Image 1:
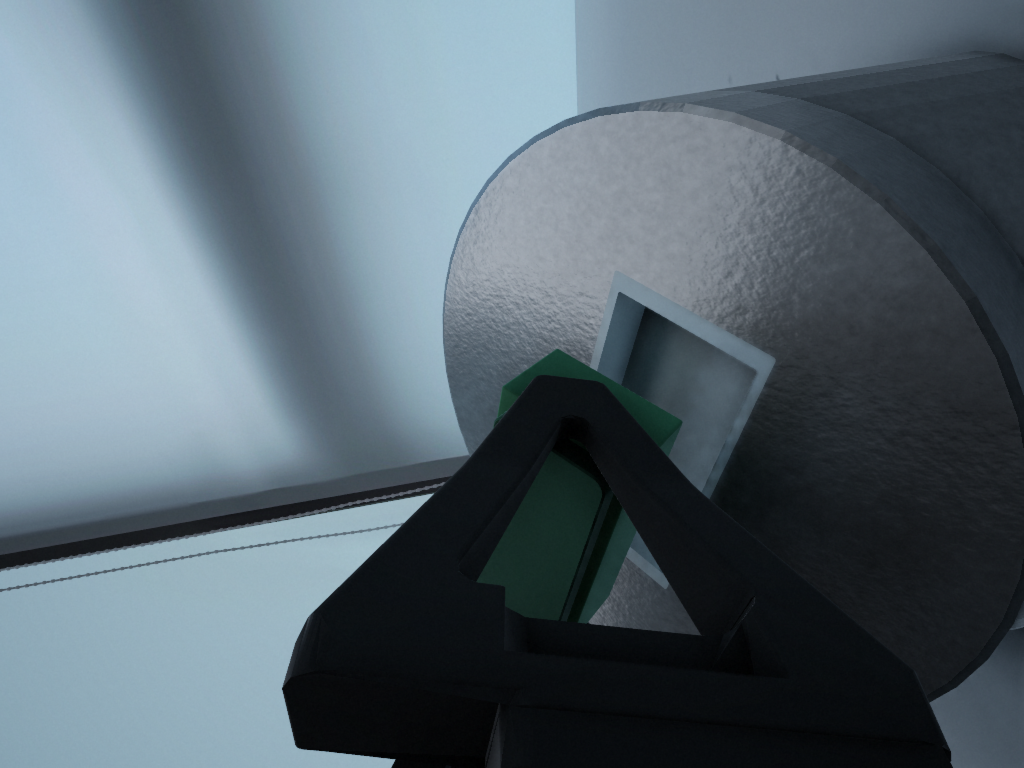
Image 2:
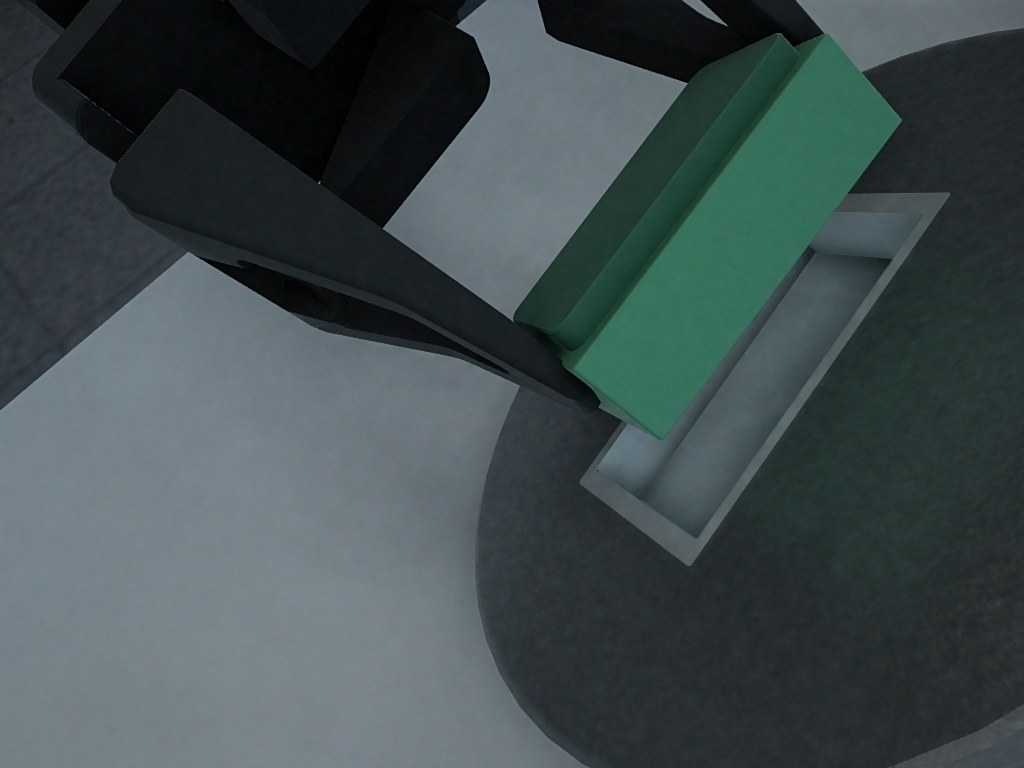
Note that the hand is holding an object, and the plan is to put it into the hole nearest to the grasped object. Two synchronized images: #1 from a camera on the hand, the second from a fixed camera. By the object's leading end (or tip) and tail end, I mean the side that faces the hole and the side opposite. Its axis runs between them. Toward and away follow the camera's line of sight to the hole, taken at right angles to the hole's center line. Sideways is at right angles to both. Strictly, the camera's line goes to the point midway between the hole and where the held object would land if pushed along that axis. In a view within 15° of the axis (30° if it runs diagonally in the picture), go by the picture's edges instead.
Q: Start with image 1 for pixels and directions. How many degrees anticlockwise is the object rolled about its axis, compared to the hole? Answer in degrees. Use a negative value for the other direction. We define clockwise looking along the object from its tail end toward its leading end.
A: -1.4
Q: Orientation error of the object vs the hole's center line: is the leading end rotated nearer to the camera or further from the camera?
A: further
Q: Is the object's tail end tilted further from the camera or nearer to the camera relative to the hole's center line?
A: nearer
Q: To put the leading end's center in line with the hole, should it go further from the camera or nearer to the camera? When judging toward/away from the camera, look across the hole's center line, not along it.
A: nearer
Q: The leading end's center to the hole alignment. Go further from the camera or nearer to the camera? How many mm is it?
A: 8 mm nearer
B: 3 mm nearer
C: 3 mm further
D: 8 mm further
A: A
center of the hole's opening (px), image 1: (642, 443)
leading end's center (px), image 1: (585, 483)
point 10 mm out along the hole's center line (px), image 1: (617, 460)
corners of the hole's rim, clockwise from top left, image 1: (618, 290), (757, 370), (663, 574), (563, 492)
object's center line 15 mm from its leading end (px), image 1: (548, 518)
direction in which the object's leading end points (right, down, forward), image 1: [0.62, -0.43, 0.66]
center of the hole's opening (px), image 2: (742, 354)
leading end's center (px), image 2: (729, 276)
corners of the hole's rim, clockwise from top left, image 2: (778, 211), (924, 213), (696, 539), (595, 469)
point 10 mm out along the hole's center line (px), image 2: (710, 324)
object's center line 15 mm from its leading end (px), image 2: (670, 221)
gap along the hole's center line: 15 mm
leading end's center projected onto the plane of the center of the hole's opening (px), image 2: (778, 326)
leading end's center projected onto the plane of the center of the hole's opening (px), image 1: (623, 455)
